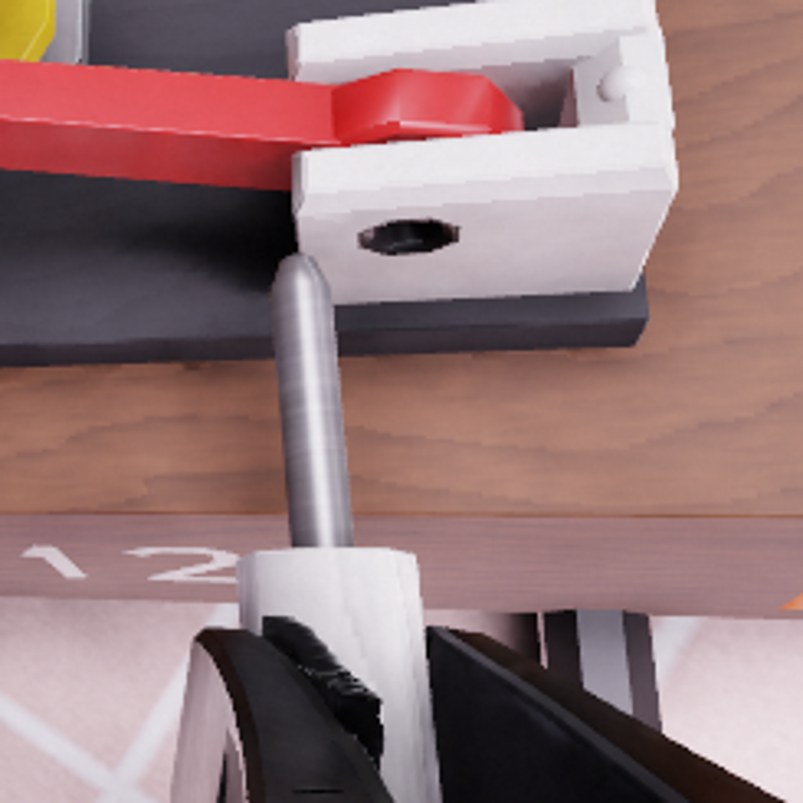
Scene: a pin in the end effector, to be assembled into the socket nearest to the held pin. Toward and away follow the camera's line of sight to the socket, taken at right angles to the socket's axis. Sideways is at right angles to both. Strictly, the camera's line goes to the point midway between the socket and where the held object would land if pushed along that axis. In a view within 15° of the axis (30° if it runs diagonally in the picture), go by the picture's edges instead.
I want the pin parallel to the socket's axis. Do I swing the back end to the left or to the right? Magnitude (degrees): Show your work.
Leading end at (297, 257)
30 mm back along its center line: (327, 603)
If it were straight, that would be at (309, 599)
The difference has a component of 16.9 px to the right
At about 13.06 px/mm, that's 16.9 / 13.06 = 1.3 mm
Its back end leans asin(1.3 / 30) = 2° that way, so its leading end points to the left
Answer: 2° left

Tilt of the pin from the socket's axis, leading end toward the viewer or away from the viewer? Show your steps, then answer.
Leading end at (297, 257)
30 mm back along its center line: (327, 603)
If it were straight, that would be at (309, 599)
The difference has a component of 4.6 px away from the viewer
At about 1.95 px/mm, that's 4.6 / 1.95 = 2.4 mm
Its back end leans asin(2.4 / 30) = 5° that way, so its leading end points toward the viewer
Answer: Toward
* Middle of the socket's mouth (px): (408, 236)
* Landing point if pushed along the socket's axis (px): (296, 242)
